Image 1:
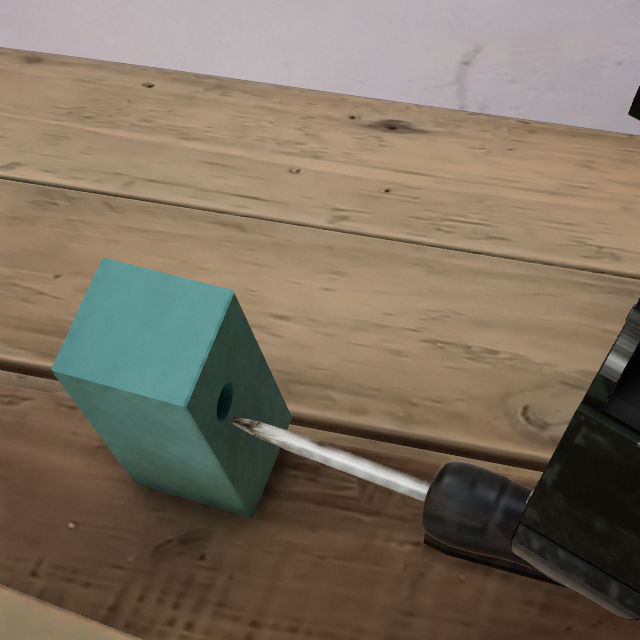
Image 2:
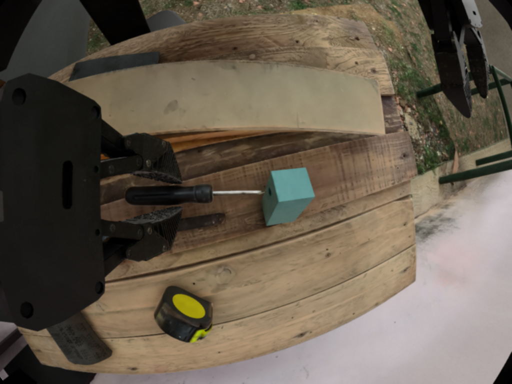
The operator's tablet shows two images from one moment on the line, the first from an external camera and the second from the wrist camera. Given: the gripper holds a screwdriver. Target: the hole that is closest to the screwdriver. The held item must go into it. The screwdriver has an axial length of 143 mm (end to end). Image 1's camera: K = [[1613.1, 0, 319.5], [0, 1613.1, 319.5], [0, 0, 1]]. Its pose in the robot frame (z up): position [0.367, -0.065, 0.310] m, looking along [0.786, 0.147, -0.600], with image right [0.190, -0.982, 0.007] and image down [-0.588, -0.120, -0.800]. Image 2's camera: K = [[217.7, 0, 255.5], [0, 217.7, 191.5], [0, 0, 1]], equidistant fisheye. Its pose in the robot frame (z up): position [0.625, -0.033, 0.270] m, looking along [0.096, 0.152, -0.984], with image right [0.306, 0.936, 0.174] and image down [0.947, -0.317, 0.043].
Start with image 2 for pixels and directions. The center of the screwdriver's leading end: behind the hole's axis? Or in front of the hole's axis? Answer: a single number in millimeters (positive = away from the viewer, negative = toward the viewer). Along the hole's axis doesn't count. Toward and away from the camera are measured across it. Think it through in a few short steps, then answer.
Image 2: leading end at (266, 192), hole at (269, 192)
Image 1: leading end at (233, 420), hole at (224, 402)
Let g be the gap along the axis, d the offset away from image 2's camera, and s the offset downward in image 2
s ≈ -0.4 mm
In image 2 it looks 3.1 mm out along the axis: 0.97 g + 0.23 d = 3.1
In image 1 it looks 3.7 mm across the axis (down is positive): 0.68 d - 0.73 s = 3.7
Solving: g = 2.0 mm, d = 5.0 mm
Answer: +5.0
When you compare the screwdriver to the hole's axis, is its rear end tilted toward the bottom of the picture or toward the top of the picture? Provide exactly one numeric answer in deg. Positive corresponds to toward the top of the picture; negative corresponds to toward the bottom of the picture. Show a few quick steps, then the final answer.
Leading end at (266, 192)
50 mm back along its center line: (215, 193)
If it were straight, that would be at (215, 198)
The difference has a component of 5.6 px toward the top of the picture
At about 1.05 px/mm, that's 5.6 / 1.05 = 5.3 mm
Its rear end leans asin(5.3 / 50) = 6° that way, so its leading end points toward the bottom of the picture
Answer: +6
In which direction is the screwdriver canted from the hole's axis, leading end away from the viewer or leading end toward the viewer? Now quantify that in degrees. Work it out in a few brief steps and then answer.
If it were straight, the screwdriver would be seen about 78° from end-on
It's seen about 78° from end-on
Its rear end leans 78 - 78 = 0°
Answer: 0 deg
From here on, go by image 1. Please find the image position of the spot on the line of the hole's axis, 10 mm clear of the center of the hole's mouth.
(263, 412)
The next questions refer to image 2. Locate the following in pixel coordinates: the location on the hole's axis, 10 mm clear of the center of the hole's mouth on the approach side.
(259, 193)
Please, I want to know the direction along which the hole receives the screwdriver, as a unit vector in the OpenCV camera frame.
[0.98, -0.13, 0.17]
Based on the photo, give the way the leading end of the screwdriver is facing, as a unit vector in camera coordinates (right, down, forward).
[0.99, -0.02, 0.16]
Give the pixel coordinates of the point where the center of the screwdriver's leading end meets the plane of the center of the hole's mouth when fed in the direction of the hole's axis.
(268, 191)
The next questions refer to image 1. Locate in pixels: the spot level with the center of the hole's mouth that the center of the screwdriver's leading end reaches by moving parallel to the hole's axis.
(225, 418)
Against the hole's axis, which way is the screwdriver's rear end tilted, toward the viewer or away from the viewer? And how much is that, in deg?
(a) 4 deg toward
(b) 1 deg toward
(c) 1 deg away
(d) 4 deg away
a
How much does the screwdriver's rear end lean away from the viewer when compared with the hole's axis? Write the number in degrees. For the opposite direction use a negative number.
-4
